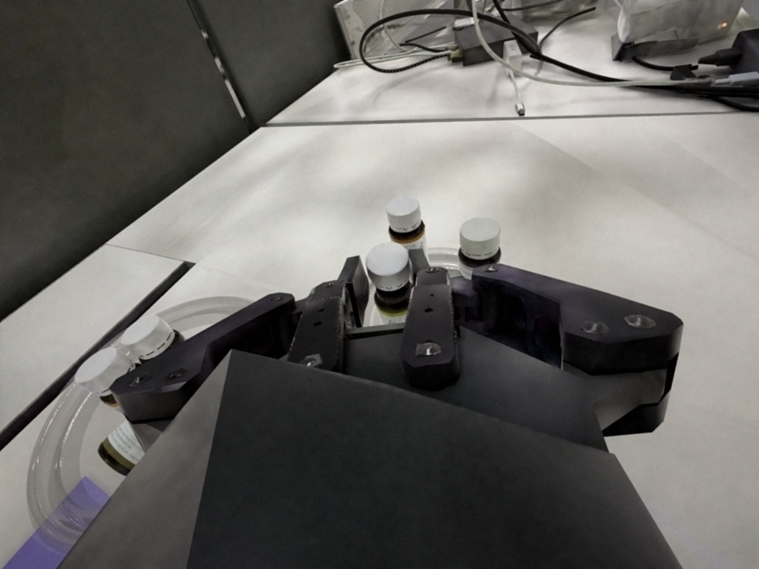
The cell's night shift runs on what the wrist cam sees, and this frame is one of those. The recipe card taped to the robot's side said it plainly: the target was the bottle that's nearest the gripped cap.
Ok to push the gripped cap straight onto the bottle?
No. Swing the gripped cap's back end 8.7 deg away from the viewer, pivoting on its lower end. Then slide it straight on.

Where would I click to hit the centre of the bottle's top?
(392, 283)

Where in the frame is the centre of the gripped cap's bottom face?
(390, 274)

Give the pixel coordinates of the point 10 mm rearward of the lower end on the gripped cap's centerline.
(387, 262)

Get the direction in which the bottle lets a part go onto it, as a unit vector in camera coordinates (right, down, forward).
[0.20, 0.67, 0.71]

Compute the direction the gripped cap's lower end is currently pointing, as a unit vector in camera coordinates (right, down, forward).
[0.15, 0.57, 0.81]

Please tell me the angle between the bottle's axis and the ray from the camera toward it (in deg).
44.3

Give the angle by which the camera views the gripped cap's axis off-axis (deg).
37.1

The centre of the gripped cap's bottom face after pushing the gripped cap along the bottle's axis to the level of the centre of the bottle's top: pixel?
(392, 283)

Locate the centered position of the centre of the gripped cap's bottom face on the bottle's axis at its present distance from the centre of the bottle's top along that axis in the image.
(390, 274)

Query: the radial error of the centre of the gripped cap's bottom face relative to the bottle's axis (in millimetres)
0
